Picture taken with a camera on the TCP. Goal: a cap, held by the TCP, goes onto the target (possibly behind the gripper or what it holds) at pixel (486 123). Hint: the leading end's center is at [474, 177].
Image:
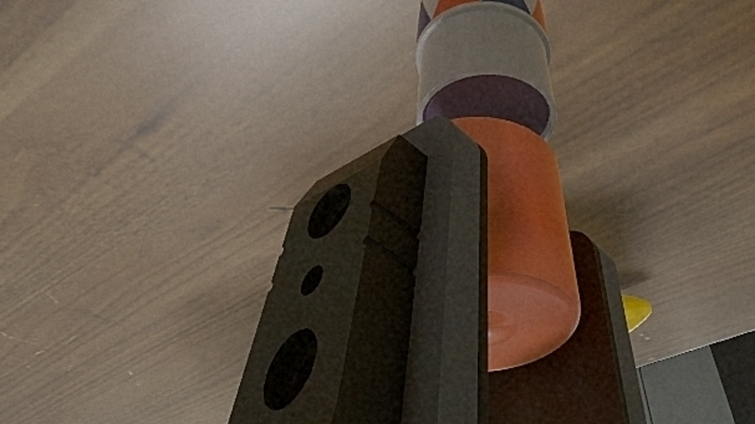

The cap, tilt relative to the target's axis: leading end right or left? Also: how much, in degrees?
0°
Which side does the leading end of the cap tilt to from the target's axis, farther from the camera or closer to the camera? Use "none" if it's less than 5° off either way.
none
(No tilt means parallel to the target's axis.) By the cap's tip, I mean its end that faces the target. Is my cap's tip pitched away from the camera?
Yes.
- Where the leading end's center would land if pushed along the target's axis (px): [472, 124]
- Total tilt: 2°
